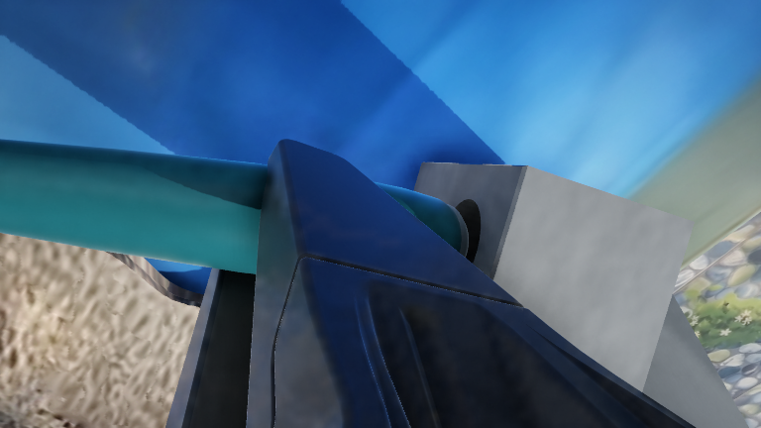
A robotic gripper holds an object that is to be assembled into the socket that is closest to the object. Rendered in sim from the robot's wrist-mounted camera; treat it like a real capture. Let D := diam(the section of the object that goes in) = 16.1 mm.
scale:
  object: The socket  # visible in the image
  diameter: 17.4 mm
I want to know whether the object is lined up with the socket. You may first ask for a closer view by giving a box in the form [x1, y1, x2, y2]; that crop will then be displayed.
[130, 0, 550, 420]
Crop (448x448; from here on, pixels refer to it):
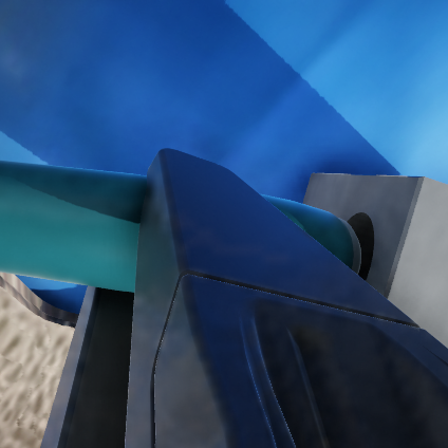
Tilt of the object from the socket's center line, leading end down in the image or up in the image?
Up
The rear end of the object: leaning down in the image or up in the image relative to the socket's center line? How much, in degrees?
Down, 6 deg
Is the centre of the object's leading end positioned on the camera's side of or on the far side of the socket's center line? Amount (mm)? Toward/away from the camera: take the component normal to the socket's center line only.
Camera's side, 0.1 mm
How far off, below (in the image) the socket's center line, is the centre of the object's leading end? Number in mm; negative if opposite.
-0.1
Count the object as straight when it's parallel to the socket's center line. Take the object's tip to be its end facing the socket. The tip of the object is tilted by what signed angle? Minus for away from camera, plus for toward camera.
-21°
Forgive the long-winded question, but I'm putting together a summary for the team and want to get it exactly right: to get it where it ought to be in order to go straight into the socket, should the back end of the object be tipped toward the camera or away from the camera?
Away
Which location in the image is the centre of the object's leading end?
[338, 259]
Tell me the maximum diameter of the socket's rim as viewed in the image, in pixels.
106 px
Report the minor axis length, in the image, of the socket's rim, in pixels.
42 px
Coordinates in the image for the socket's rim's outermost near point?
[369, 269]
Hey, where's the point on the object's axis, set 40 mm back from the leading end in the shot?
[109, 229]
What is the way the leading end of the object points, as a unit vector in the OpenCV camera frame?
[0.80, 0.12, 0.59]
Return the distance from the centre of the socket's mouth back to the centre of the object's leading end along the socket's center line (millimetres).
1.8 mm
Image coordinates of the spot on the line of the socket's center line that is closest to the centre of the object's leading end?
[338, 260]
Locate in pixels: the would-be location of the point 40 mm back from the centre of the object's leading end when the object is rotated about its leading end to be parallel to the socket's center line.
[96, 190]
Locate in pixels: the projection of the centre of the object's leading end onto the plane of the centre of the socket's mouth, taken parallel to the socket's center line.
[348, 262]
